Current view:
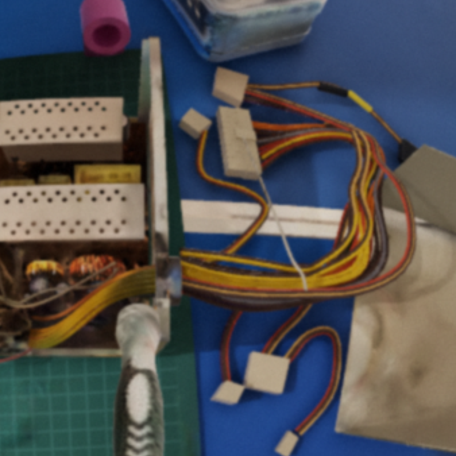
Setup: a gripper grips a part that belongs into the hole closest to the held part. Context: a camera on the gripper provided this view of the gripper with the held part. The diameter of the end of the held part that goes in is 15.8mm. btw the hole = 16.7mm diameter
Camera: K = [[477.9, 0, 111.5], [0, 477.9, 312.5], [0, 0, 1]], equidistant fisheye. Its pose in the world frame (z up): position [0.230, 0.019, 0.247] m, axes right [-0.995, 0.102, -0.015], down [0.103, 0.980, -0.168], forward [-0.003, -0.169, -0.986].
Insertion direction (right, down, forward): [-0.10, -0.92, 0.38]
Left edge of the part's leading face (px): (117, 319)
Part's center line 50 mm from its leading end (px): (137, 437)
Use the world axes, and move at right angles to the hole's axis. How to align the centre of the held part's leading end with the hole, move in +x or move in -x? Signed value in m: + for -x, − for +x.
0.0041
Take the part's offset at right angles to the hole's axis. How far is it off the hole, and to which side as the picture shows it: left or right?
4.0 mm to the left
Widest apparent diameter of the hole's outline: 30 px
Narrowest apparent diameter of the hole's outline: 23 px
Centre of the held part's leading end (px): (138, 317)
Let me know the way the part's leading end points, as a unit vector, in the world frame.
[-0.11, -0.80, -0.59]
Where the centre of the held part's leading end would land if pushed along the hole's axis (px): (99, 34)
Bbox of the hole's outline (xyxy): [92, 24, 121, 47]
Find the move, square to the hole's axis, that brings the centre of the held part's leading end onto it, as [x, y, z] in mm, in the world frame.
[-4.1, 0.4, -1.8]
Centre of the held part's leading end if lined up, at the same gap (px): (149, 318)
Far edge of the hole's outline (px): (108, 47)
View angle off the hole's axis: 35 deg
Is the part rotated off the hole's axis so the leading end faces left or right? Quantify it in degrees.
Right, 5 deg
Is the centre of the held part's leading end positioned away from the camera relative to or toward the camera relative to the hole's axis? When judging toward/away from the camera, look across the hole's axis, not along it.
Toward
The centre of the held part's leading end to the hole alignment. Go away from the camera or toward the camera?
Away
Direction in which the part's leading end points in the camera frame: [0.04, -0.70, 0.72]
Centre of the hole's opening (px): (106, 36)
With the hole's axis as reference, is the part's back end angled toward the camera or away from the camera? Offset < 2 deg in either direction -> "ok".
Toward
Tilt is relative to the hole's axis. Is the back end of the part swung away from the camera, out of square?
No
